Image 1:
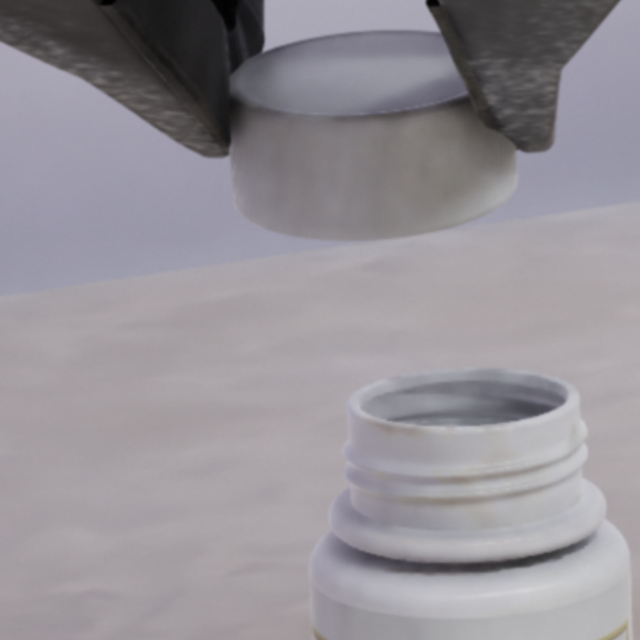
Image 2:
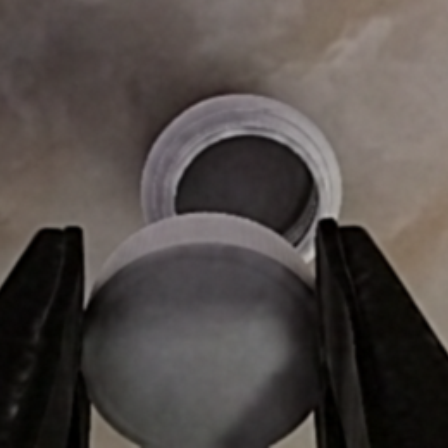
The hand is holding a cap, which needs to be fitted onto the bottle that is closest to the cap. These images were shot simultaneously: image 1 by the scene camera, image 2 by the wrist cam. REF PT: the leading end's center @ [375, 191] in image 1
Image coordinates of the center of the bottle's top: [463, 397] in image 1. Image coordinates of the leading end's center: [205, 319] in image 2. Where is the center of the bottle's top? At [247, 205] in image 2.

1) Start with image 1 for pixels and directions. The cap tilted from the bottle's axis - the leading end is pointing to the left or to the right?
Right
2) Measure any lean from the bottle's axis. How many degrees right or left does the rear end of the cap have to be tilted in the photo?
2° right.
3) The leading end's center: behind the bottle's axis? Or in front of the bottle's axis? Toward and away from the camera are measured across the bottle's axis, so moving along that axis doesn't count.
In front
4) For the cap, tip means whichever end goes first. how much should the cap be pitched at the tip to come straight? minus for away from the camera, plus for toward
+7°
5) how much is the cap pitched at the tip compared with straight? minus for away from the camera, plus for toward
-7°
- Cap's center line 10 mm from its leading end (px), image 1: [368, 97]
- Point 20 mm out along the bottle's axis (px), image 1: [456, 211]
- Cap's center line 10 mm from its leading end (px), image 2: [205, 350]
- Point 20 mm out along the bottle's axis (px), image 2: [255, 223]
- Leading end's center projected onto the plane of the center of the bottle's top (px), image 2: [204, 280]
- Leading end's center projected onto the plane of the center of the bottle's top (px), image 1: [385, 428]
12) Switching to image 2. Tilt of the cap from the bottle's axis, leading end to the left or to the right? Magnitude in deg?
Right, 1°
